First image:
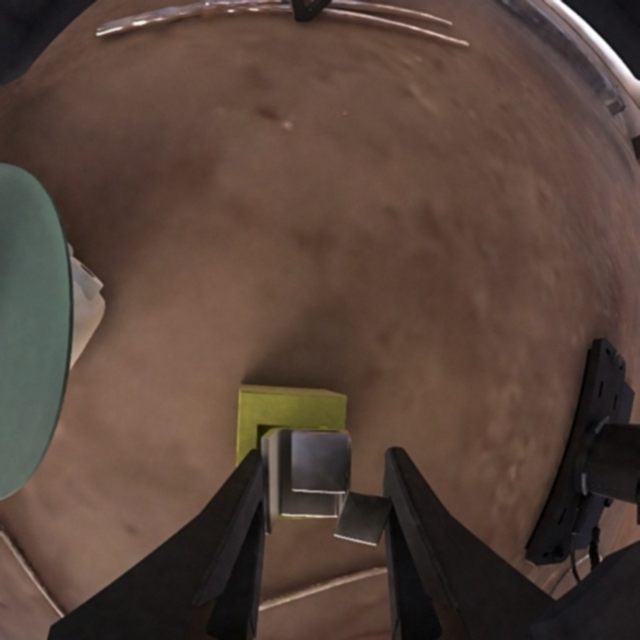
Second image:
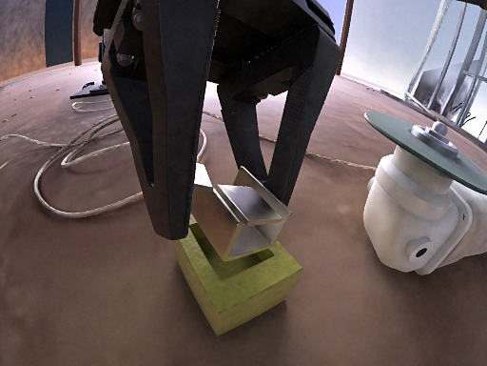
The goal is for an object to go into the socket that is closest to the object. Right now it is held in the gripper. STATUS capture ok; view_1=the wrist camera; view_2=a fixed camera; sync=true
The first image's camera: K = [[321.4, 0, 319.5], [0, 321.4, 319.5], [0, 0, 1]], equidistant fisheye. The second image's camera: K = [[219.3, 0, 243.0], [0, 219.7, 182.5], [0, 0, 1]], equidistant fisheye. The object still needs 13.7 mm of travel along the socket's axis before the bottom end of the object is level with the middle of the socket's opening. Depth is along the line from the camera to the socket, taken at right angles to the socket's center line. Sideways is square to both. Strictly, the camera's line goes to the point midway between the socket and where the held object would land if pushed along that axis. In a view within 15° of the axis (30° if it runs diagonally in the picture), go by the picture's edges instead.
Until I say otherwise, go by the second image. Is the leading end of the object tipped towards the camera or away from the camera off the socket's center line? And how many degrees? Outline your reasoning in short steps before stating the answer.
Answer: Leading end at (226, 225)
20 mm back along its center line: (244, 183)
If it were straight, that would be at (229, 184)
The difference has a component of 4.2 px away from the camera
At about 1.68 px/mm, that's 4.2 / 1.68 = 2.5 mm
Its tail end leans asin(2.5 / 20) = 7° that way, so its leading end points towards the camera
Final answer: Towards, 7°

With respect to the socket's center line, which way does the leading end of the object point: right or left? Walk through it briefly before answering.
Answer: Leading end at (226, 225)
20 mm back along its center line: (244, 183)
If it were straight, that would be at (229, 184)
The difference has a component of 14.3 px right
At about 2.93 px/mm, that's 14.3 / 2.93 = 4.9 mm
Its tail end leans asin(4.9 / 20) = 14° that way, so its leading end points left
Final answer: Left

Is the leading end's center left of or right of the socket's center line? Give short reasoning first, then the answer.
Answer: Leading end at (226, 225), socket at (229, 240)
Gap along the axis ≈ 13.7 mm
Pushed straight in, it lands at (224, 247)
Its miss has a component of 4.6 px left
Scale that way ≈ 2.26 px/mm
Offset = 4.6 / 2.26 = 2.0 mm
Final answer: Left

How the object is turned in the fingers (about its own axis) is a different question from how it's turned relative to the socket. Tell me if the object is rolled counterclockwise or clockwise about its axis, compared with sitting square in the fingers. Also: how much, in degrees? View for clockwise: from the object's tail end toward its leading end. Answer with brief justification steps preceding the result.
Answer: Across its leading end, its midline runs from (207, 200) to (249, 255)
Square in the fingers, that would run from (207, 200) to (249, 255)
So it's rolled about 0°
Final answer: 0°

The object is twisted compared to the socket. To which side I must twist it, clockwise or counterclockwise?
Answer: Clockwise

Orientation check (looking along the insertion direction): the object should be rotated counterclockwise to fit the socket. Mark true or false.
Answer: False

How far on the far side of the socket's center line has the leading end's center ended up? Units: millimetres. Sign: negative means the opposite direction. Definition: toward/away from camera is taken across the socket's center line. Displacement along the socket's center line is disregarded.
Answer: -4.0

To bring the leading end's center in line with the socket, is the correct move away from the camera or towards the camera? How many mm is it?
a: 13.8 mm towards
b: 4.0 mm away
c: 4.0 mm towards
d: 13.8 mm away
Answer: b

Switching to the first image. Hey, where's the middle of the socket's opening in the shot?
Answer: (290, 466)

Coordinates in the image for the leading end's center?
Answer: (309, 473)

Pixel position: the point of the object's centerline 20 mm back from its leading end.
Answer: (305, 493)

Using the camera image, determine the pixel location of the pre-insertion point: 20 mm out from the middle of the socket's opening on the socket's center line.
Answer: (301, 485)

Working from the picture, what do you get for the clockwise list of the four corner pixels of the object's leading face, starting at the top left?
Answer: (273, 427), (345, 428), (343, 514), (274, 512)

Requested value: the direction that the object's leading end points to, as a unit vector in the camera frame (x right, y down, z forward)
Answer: [0.02, 0.17, 0.98]

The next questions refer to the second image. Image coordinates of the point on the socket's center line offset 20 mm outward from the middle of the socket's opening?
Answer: (233, 207)

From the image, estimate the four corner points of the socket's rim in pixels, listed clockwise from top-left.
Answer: (187, 225), (236, 210), (274, 255), (220, 280)

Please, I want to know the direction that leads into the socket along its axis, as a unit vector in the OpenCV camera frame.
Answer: [-0.11, 0.82, 0.57]

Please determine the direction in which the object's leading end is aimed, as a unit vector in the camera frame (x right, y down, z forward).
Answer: [-0.35, 0.83, 0.43]

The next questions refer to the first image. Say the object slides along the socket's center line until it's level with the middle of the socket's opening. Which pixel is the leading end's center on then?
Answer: (301, 461)
